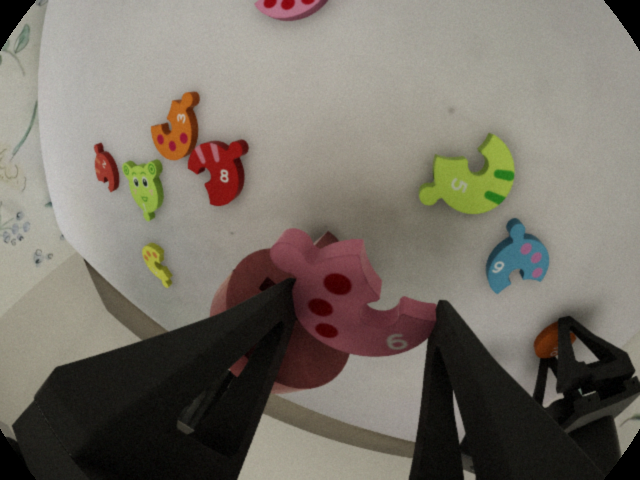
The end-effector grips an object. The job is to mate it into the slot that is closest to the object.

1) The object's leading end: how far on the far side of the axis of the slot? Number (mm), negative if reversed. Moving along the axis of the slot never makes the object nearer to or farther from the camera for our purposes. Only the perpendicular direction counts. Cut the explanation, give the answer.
-10.6

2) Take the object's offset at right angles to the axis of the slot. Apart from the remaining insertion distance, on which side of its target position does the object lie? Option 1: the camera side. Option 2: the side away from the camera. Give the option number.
1

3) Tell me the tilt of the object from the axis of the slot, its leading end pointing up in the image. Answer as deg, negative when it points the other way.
1

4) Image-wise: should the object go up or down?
Up
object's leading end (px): (318, 330)
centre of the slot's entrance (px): (298, 312)
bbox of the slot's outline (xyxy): [258, 276, 334, 346]
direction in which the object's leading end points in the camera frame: [-0.63, 0.53, 0.56]
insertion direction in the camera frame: [-0.63, 0.54, 0.55]
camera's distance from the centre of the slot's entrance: 12.2 cm
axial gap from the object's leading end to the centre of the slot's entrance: 16.5 mm
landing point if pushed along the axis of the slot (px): (294, 341)
